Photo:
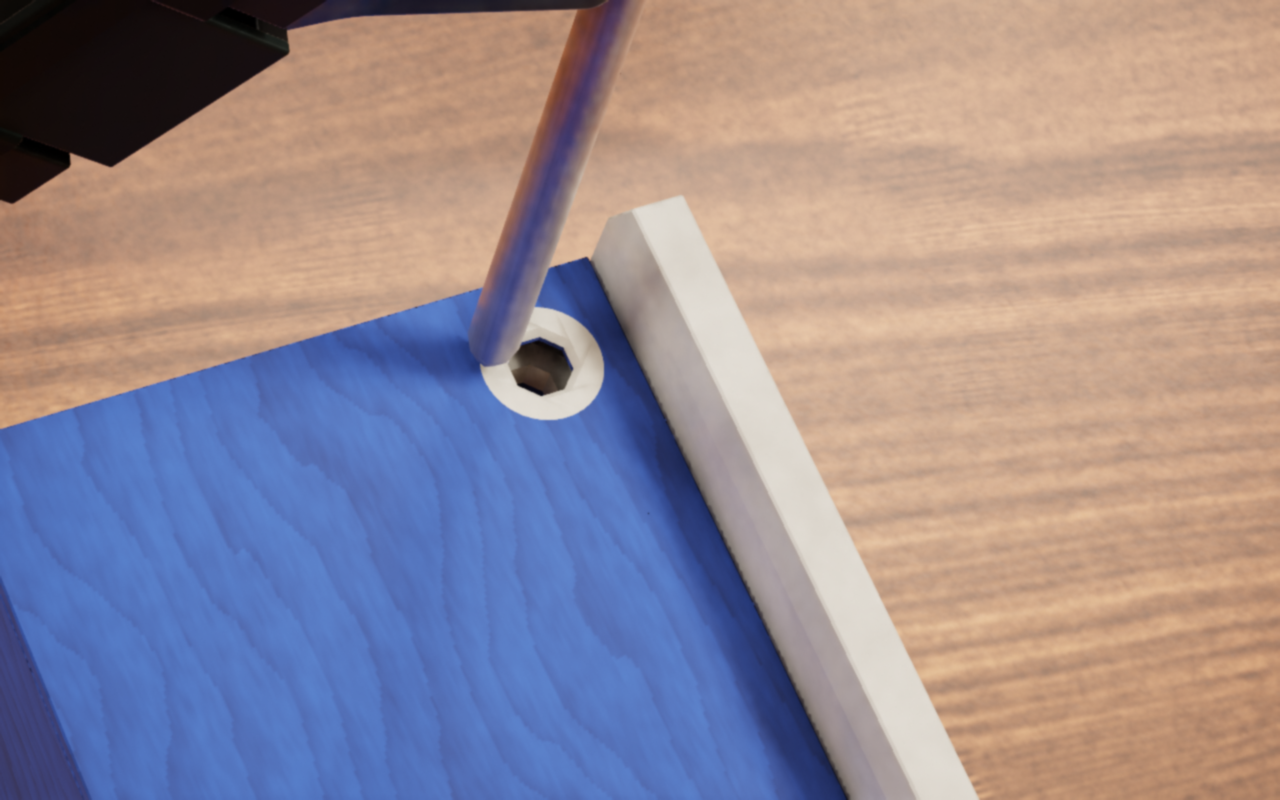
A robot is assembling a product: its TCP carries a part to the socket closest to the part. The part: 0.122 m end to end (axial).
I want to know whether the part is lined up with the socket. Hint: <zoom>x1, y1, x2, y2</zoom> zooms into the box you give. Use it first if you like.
<zoom>300, 170, 630, 500</zoom>
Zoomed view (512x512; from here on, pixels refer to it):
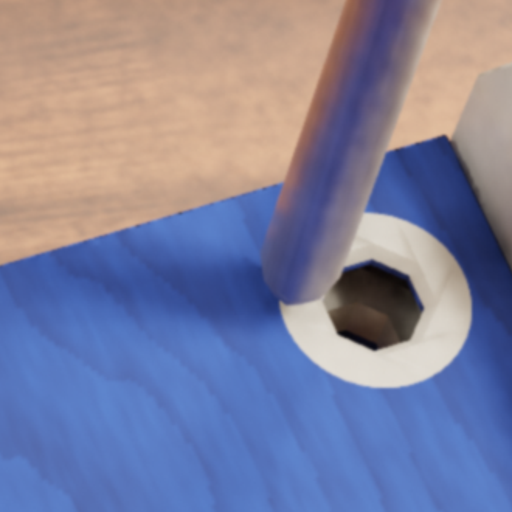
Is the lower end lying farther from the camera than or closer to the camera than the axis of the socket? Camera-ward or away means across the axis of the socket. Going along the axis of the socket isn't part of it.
closer
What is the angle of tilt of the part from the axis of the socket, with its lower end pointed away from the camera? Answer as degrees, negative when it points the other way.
1
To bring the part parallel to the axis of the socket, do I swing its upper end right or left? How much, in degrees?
right, 1°
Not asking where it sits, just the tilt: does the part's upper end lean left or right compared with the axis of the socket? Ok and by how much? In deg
left, 1°
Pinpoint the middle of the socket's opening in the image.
[375, 299]
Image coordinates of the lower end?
[290, 290]
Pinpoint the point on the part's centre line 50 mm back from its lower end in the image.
[388, 15]
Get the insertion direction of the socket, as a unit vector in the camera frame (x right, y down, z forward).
[-0.22, 0.45, 0.86]
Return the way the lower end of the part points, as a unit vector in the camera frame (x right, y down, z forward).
[-0.20, 0.45, 0.87]
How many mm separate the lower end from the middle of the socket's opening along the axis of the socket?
1 mm
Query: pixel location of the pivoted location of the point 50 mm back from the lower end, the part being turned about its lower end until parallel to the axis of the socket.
[401, 15]
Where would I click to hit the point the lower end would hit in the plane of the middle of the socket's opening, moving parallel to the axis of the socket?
[288, 297]
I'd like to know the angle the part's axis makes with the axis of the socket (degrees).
1°
